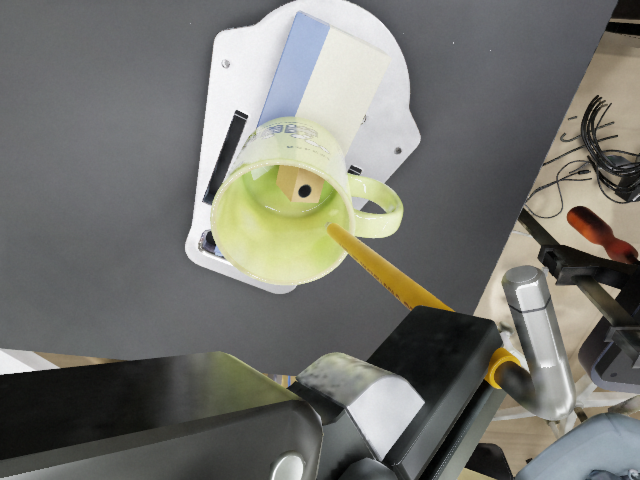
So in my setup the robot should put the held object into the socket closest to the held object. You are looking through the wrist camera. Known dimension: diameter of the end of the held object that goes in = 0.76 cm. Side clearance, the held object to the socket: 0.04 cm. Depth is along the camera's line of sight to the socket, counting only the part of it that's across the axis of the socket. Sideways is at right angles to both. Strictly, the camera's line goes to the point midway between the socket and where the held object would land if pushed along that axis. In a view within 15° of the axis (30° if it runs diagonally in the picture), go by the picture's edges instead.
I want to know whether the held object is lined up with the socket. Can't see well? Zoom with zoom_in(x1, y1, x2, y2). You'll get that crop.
zoom_in(250, 140, 370, 260)
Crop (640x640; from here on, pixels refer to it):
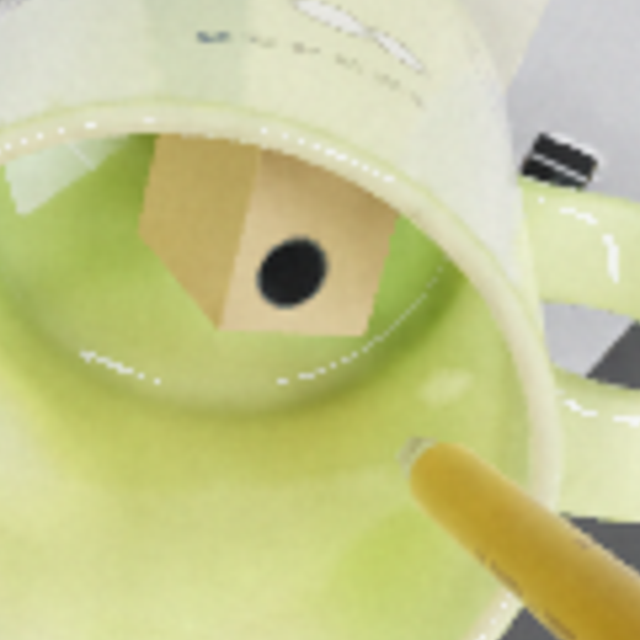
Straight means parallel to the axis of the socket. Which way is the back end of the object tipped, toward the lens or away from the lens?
Toward the lens
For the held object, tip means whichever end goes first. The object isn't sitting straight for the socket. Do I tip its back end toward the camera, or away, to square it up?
Away
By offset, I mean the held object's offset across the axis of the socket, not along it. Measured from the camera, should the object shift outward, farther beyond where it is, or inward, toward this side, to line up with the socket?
Outward
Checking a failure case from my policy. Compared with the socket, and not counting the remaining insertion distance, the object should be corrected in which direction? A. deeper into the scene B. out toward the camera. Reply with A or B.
A
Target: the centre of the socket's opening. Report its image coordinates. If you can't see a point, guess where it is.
[292, 273]
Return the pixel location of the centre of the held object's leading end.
[416, 455]
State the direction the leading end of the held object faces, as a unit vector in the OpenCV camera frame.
[-0.23, -0.24, 0.94]
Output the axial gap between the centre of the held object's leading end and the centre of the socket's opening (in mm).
43.7 mm
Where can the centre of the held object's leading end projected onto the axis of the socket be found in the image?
[460, 455]
